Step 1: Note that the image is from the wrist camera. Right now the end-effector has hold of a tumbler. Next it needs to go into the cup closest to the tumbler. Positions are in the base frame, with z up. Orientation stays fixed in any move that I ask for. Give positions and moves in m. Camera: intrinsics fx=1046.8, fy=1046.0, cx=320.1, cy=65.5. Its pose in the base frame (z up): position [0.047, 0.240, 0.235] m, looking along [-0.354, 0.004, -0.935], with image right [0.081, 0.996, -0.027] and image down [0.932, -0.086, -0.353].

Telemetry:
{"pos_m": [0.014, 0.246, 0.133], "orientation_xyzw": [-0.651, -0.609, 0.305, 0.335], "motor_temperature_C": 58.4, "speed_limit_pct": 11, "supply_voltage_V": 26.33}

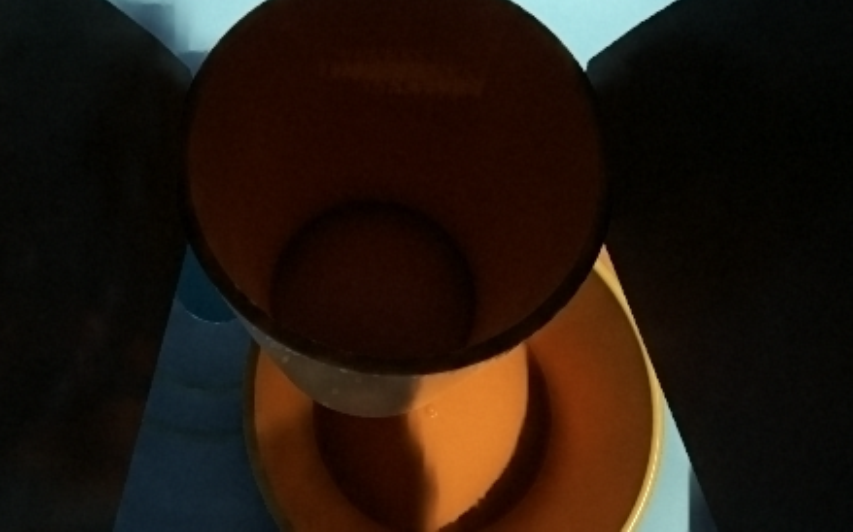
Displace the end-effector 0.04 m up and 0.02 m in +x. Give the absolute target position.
[0.034, 0.246, 0.173]
